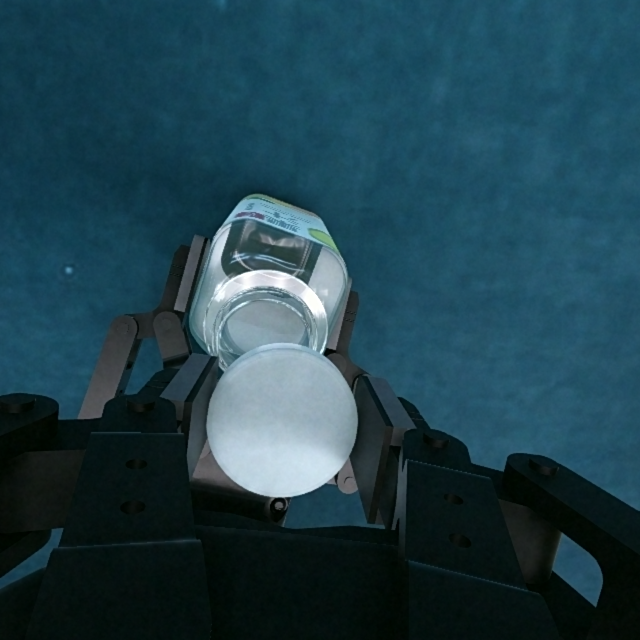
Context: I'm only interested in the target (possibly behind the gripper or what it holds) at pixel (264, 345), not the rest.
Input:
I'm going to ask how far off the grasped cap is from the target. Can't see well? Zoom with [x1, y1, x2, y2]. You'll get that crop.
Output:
[140, 270, 430, 560]
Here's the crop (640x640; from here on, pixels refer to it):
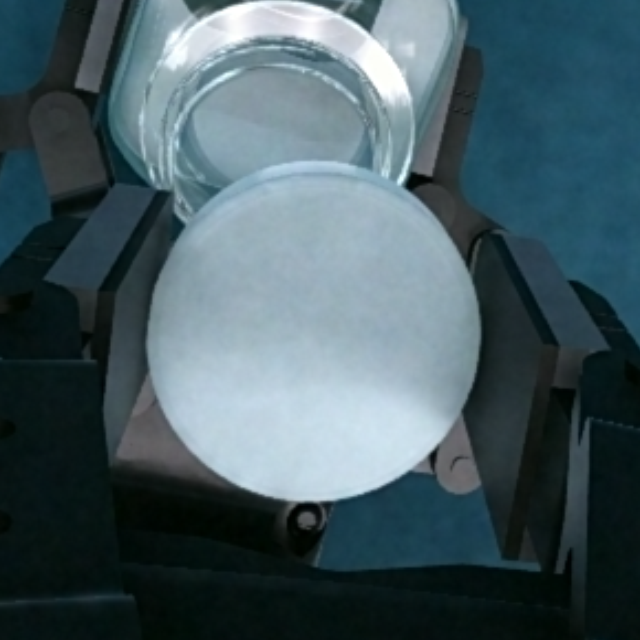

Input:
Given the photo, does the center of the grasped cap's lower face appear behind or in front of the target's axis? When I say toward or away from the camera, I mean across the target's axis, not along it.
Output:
behind

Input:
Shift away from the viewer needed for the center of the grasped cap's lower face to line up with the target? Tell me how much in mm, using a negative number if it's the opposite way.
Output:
-7

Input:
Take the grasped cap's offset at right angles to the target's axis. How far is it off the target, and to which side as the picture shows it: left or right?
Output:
6 mm to the right

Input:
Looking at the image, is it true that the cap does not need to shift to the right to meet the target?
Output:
Yes

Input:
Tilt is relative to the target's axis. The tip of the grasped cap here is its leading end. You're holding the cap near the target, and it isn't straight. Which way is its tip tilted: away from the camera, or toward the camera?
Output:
away

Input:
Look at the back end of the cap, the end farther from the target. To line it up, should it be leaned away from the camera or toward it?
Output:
Away
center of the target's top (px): (275,165)
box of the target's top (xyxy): [165, 61, 383, 263]
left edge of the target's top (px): (164,160)
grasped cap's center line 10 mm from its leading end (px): (315,336)
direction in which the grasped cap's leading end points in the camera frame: [-0.09, -0.05, 0.99]
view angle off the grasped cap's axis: 13.6°
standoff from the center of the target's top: 32 mm
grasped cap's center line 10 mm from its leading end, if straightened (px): (314,359)
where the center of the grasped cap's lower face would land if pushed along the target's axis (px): (315,210)
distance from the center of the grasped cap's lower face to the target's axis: 9 mm
